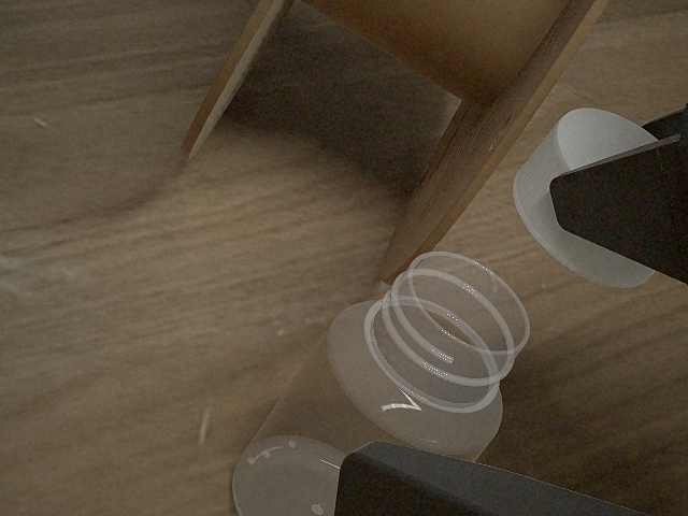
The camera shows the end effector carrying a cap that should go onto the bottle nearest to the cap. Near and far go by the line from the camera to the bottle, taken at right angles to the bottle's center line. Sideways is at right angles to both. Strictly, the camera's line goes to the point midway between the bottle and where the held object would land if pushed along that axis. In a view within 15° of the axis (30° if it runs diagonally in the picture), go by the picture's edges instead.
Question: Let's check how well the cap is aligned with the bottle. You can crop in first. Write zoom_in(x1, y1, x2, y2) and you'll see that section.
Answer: zoom_in(278, 20, 688, 430)
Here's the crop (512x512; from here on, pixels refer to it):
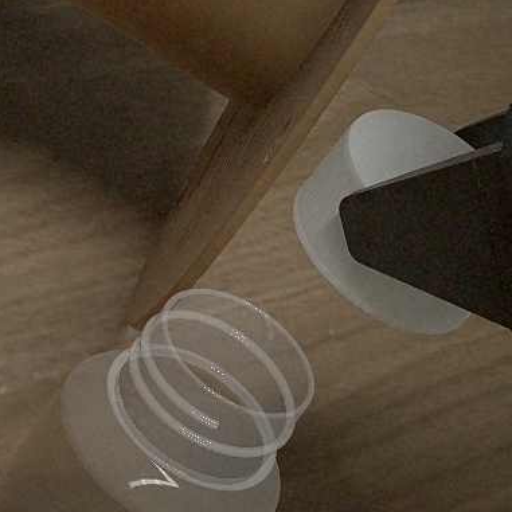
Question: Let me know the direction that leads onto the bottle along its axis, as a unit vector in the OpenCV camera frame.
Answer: [-0.46, 0.68, 0.57]
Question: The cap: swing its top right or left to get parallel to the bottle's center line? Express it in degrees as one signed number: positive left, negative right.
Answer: 2
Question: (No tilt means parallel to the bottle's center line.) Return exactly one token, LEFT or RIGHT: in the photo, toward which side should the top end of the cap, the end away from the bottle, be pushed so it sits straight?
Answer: LEFT
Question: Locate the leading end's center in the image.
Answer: [382, 254]
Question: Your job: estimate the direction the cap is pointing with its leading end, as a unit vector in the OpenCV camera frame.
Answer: [-0.47, 0.65, 0.60]
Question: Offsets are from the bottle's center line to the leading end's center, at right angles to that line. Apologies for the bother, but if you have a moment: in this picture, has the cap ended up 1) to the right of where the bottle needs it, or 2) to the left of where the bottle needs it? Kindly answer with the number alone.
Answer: 1
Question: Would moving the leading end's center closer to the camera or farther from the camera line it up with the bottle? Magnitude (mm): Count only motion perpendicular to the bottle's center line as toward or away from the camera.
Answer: closer, 14.1 mm
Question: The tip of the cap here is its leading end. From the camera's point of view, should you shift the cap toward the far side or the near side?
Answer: The near side
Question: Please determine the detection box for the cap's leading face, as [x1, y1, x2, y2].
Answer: [292, 176, 470, 334]
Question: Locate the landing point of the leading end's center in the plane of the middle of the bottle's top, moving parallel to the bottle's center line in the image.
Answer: [310, 348]
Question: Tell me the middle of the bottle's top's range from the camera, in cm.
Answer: 45.6 cm
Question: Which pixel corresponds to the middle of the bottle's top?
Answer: [239, 350]
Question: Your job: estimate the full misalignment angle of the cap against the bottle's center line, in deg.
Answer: 3 deg
